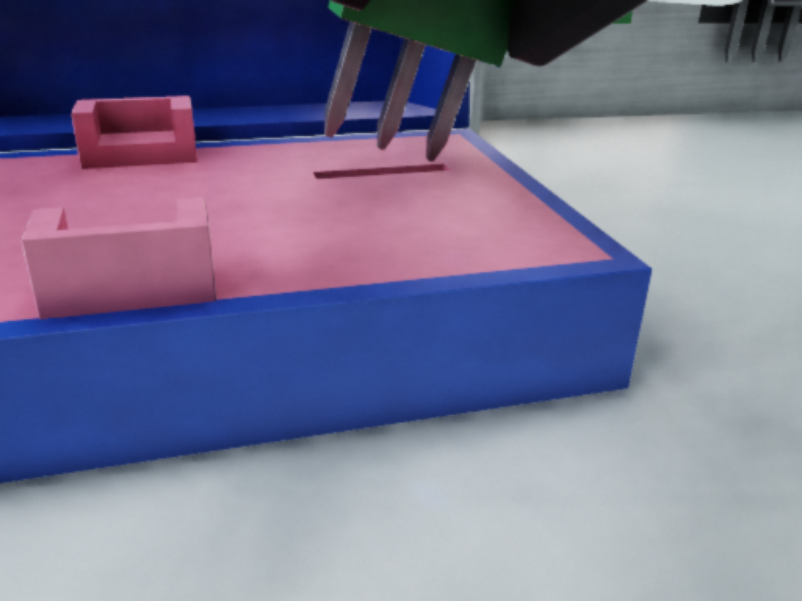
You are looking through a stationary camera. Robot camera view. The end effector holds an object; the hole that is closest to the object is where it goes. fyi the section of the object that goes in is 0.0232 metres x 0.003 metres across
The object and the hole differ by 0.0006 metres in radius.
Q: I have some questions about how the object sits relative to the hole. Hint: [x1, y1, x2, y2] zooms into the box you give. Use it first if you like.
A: [260, 0, 500, 240]
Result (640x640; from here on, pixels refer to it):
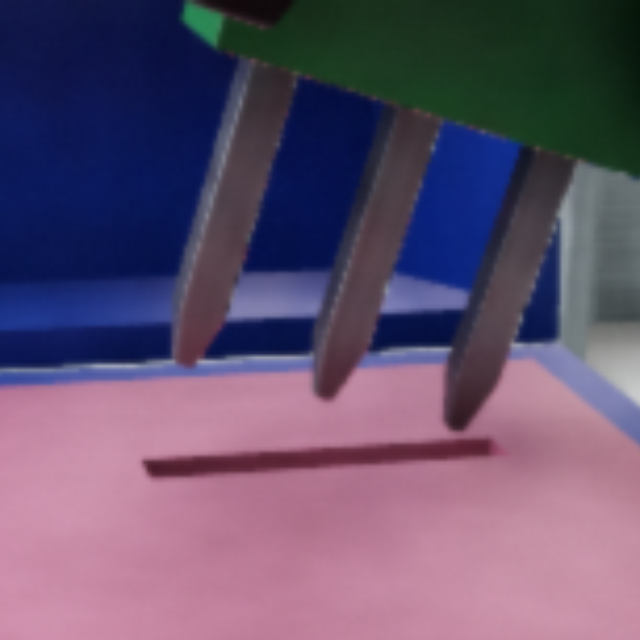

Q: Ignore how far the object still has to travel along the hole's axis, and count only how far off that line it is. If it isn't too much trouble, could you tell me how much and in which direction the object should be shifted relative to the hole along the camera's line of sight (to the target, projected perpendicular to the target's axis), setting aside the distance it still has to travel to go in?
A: 2.2 mm toward the camera

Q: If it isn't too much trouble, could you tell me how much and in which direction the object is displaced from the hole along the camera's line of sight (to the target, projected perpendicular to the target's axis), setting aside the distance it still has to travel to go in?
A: 2.2 mm away from the camera

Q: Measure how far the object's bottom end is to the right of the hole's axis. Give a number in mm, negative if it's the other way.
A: -0.5

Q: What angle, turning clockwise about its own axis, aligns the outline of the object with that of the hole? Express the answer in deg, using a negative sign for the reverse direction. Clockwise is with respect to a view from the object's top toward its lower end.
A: 1.9

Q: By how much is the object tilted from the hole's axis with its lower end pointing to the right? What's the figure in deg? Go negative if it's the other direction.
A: -16.8

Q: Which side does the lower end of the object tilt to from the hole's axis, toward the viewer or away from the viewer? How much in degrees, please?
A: 2.3° toward

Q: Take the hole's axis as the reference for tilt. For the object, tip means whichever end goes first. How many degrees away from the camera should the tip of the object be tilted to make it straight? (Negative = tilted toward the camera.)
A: 2.3°
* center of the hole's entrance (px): [327, 457]
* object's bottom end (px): [321, 398]
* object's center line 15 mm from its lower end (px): [391, 180]
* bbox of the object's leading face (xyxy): [167, 357, 467, 436]
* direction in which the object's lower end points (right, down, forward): [-0.31, 0.86, 0.41]
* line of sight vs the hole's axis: 71.7°
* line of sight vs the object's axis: 76.2°
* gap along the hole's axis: 3.5 mm
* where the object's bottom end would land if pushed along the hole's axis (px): [321, 447]
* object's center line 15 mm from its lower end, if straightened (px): [324, 170]
